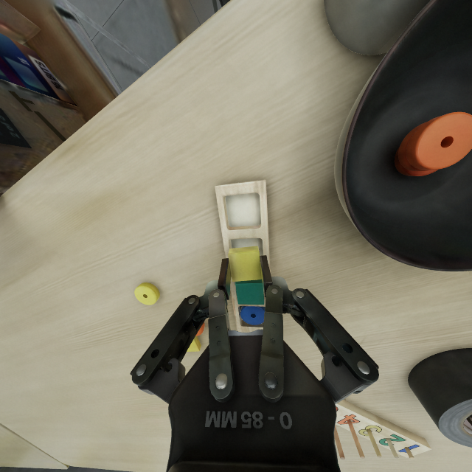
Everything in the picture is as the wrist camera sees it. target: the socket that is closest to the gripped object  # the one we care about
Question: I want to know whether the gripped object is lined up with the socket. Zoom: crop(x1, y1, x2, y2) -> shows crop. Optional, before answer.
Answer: crop(190, 220, 290, 320)
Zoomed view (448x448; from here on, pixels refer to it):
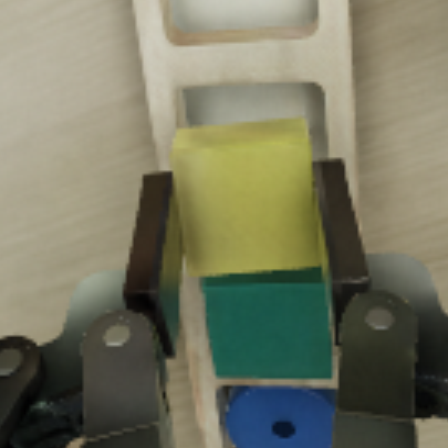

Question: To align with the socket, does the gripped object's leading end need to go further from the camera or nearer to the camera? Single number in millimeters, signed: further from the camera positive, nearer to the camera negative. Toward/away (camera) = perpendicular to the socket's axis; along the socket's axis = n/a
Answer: 0

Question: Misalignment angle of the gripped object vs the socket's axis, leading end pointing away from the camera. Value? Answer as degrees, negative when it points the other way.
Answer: +6

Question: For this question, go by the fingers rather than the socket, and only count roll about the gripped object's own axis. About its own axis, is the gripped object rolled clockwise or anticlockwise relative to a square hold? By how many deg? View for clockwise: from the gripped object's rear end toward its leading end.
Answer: 1° anticlockwise
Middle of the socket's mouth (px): [253, 151]
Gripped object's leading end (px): [247, 181]
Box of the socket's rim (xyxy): [171, 80, 332, 215]
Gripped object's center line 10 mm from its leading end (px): [247, 198]
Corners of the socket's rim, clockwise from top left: [171, 88], [324, 80], [332, 212], [189, 215]
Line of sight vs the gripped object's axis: 25°
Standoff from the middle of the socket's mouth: 15 mm
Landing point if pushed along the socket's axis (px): [252, 152]
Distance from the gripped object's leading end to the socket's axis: 1 mm
